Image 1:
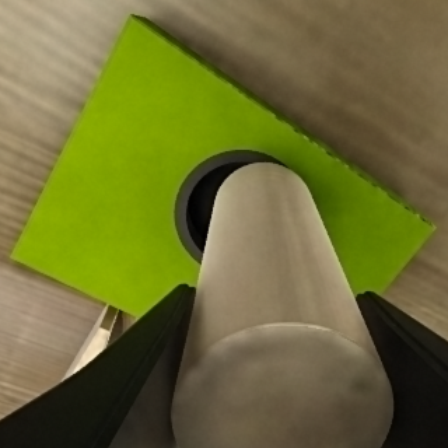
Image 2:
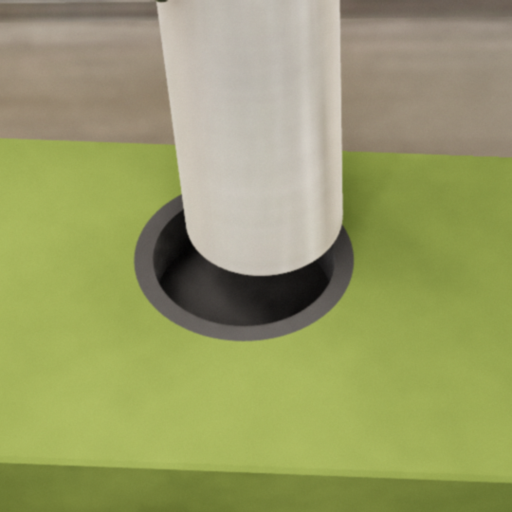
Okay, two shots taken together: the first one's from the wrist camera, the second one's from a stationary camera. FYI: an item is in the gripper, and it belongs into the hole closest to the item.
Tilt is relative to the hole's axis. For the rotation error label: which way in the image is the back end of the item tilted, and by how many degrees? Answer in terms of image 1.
Left, 3°
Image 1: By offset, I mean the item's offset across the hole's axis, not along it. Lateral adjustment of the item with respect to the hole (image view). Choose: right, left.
Left
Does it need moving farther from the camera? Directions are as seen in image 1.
Yes.
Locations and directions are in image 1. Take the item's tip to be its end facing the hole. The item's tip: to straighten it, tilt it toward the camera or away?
Toward, by 2°.
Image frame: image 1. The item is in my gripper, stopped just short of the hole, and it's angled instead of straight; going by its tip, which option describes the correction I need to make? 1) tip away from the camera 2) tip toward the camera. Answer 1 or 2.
2
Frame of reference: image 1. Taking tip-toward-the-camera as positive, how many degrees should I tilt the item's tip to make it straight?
2 degrees
